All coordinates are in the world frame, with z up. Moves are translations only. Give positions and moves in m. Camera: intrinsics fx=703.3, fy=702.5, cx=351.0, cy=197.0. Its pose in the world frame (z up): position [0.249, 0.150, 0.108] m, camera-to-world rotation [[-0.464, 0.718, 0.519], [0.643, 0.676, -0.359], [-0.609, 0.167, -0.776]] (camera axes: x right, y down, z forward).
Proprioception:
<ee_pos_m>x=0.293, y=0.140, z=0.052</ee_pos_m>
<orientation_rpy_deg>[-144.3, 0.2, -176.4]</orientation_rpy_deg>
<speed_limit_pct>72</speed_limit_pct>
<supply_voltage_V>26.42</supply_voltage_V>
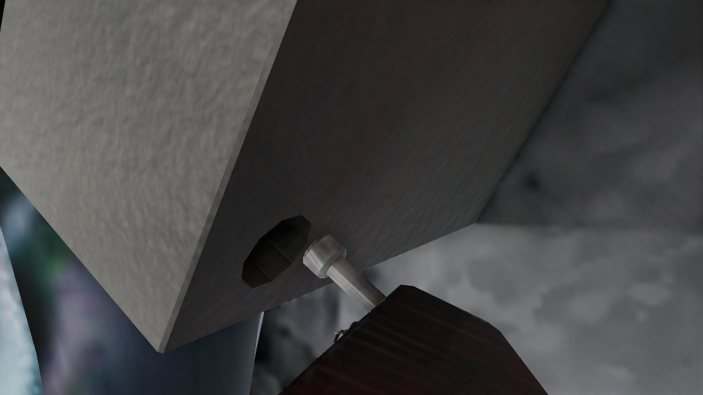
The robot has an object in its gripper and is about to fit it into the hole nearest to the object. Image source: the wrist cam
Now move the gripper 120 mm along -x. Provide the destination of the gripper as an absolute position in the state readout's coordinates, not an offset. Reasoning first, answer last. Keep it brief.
Now at x=0.293, y=0.140, z=0.052
Move by x=-0.120, y=0.000, z=0.000
x: 0.293 - 0.120 = 0.173
y: 0.140 + 0.000 = 0.140
z: 0.052 + 0.000 = 0.052
Answer: x=0.173, y=0.140, z=0.052
